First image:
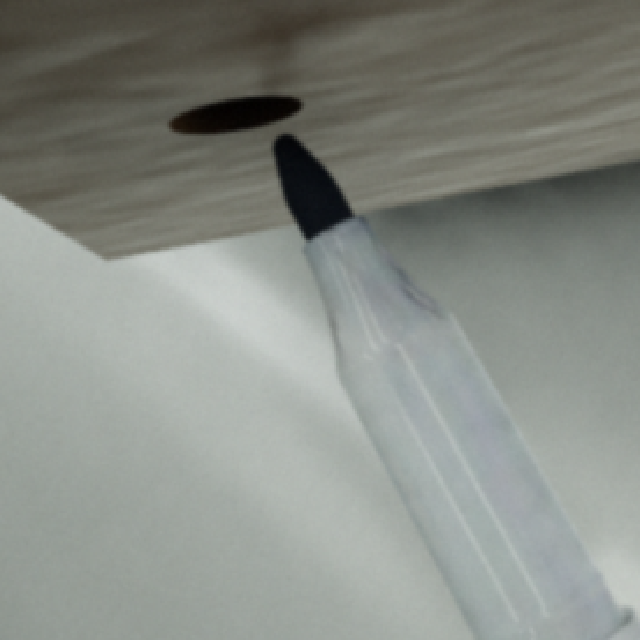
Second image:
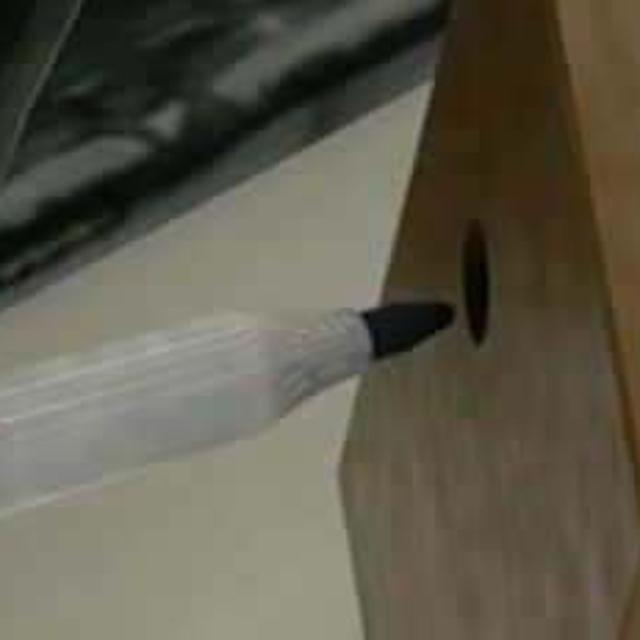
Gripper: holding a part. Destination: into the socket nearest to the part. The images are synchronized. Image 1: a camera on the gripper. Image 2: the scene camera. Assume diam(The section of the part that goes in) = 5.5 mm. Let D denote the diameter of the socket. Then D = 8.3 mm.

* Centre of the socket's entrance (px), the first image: x=236, y=115
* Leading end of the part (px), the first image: x=279, y=136
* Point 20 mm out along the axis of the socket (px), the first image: x=298, y=432
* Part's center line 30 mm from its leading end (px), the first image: x=515, y=564
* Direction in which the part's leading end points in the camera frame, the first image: [-0.48, -0.87, 0.07]
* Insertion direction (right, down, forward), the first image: [-0.20, -0.98, 0.07]
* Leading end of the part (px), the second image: x=454, y=311
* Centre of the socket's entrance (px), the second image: x=476, y=281
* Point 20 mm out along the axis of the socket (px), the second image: x=166, y=293
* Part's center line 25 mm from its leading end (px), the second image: x=98, y=415
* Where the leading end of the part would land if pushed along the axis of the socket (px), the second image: x=482, y=310
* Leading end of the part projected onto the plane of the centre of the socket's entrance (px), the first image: x=274, y=108
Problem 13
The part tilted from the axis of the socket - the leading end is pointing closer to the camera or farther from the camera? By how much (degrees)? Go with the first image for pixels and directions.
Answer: Farther, 3 degrees
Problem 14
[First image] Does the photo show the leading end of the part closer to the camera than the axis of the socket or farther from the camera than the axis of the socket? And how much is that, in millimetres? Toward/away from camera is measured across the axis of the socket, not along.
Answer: Closer, 0.3 mm
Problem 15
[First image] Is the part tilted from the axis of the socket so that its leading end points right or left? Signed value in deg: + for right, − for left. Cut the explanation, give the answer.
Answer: -17
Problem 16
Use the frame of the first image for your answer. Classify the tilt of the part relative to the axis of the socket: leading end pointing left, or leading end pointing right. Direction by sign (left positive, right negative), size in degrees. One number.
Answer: 17
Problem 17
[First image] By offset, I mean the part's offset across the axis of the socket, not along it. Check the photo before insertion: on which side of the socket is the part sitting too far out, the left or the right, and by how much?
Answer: The right, 2.4 mm
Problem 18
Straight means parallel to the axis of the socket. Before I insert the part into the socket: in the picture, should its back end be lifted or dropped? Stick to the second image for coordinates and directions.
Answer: Lifted
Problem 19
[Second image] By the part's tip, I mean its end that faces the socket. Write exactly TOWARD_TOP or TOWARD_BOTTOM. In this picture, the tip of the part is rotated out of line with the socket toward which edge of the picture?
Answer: TOWARD_TOP
